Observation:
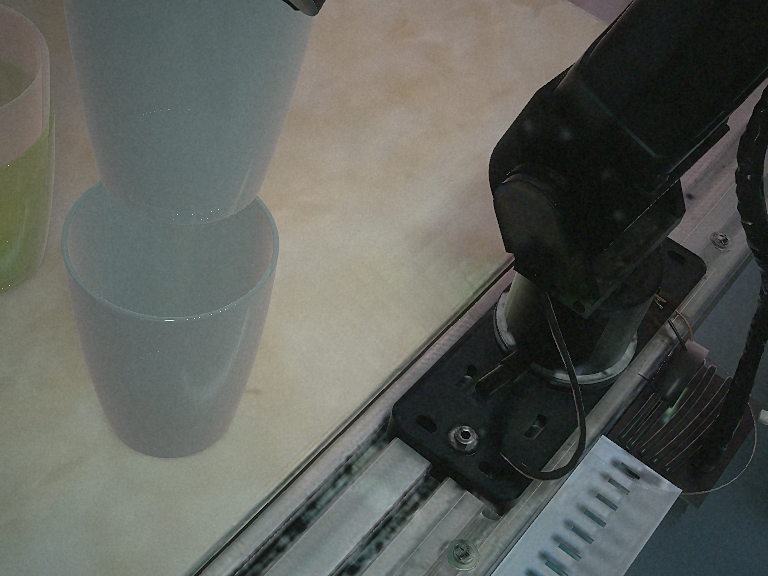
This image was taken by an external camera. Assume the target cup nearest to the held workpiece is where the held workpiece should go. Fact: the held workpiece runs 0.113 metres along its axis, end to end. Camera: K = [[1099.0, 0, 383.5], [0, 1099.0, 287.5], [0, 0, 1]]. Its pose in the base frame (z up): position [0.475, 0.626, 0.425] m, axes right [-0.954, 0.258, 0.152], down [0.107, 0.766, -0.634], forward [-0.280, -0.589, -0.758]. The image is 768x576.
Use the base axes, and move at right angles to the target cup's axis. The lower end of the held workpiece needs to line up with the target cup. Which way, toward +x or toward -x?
+x
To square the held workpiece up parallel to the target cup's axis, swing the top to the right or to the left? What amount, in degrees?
Left, 1.6 degrees
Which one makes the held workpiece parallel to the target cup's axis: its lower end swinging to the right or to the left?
Right
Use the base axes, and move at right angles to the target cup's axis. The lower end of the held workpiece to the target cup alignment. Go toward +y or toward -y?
+y
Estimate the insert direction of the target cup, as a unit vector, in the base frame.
[0.00, 0.00, -1.00]
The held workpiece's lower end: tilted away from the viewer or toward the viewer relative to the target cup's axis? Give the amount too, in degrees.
Toward, 2.5 degrees
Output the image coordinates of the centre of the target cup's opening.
(172, 236)
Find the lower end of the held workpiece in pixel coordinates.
(182, 168)
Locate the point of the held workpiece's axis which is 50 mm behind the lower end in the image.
(188, 52)
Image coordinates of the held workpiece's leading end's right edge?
(264, 173)
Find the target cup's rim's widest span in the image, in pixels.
205 px
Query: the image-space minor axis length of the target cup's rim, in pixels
150 px
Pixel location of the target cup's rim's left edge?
(66, 234)
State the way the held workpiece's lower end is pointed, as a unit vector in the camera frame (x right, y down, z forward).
[-0.17, 0.67, 0.73]
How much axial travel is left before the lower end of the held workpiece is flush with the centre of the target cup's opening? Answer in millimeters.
33.0 mm
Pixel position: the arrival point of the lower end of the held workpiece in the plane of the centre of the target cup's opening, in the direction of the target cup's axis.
(180, 231)
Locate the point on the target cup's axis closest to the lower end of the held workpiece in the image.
(172, 173)
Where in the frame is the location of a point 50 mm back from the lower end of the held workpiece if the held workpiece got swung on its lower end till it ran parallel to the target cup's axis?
(184, 56)
